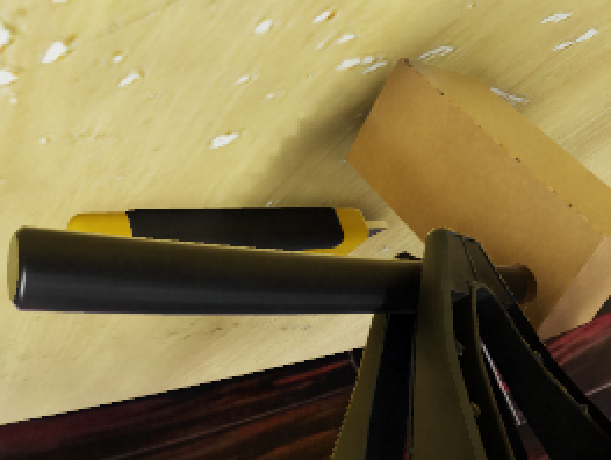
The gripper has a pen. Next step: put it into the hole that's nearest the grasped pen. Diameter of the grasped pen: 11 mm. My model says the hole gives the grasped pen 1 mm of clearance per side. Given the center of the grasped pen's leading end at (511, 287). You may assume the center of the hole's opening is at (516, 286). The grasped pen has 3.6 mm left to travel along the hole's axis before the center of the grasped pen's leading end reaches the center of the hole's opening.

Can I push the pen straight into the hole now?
No. Swing the pen's rear end 7.2° toward the bottom of the picture, pivoting on its leading end. Move the pen 0.9 mm further from the camera. Then slide it straight in.
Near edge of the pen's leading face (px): (529, 283)
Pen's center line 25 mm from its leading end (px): (451, 286)
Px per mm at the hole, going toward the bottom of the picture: 3.8
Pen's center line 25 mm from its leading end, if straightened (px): (453, 300)
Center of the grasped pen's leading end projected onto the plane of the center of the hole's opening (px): (519, 285)
